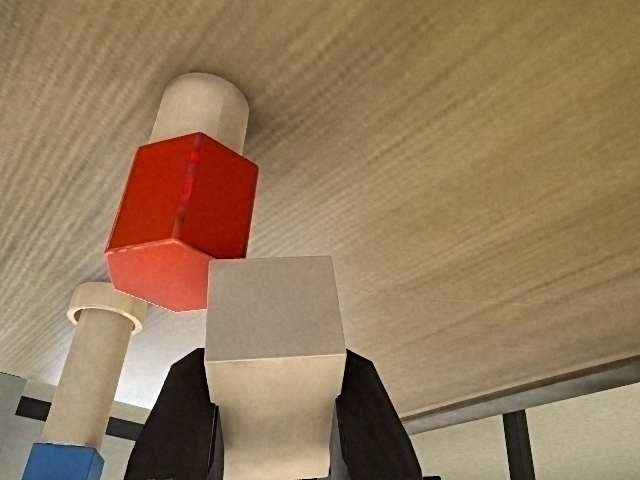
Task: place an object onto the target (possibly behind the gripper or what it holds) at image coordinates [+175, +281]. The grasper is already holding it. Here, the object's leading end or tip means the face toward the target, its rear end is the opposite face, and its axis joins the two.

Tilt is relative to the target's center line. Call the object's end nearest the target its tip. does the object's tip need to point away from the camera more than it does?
no
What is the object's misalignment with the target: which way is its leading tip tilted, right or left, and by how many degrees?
Left, 6.2 degrees
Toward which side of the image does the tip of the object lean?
Left
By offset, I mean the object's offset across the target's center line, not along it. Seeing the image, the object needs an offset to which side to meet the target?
The left
